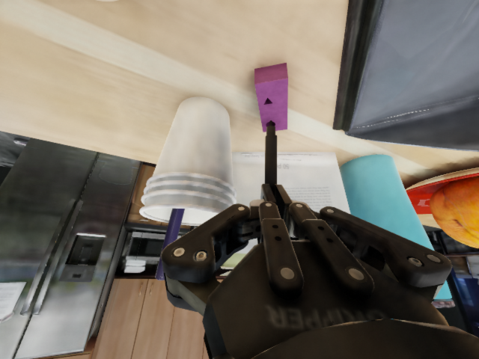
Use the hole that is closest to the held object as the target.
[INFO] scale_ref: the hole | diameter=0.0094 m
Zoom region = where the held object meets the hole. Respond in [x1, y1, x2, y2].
[230, 90, 330, 190]
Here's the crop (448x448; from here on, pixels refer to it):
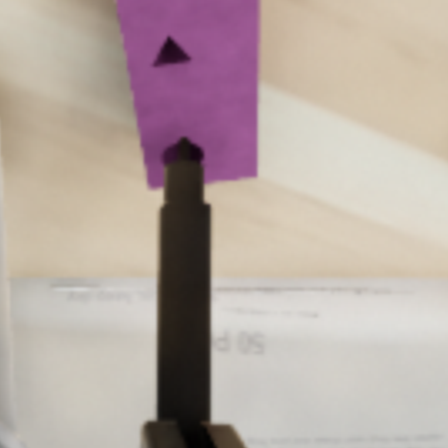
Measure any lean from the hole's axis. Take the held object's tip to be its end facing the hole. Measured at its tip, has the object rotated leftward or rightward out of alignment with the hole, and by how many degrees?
Rightward, 3°
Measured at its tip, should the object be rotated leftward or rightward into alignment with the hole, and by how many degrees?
Leftward, 3°
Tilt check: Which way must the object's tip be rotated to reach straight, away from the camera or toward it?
The tip must be rotated 17° away from the camera.
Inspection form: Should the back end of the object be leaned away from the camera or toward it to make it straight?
The back end should be leaned 17° toward the camera.
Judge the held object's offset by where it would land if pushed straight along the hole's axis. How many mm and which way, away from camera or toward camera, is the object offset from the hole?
9 mm toward the camera.
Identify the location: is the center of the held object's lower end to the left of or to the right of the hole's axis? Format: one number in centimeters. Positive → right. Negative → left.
+0.1
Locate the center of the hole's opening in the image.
(182, 156)
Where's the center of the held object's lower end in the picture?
(184, 137)
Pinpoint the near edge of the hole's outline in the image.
(181, 142)
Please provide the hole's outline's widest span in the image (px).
43
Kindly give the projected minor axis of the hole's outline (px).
28
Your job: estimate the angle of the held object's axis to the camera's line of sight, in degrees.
66
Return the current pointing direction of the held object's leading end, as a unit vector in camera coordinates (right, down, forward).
[0.03, -0.99, 0.11]
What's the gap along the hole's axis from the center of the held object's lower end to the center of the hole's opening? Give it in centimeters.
0.3 cm
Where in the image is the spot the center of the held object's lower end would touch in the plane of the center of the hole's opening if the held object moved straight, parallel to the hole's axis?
(183, 126)
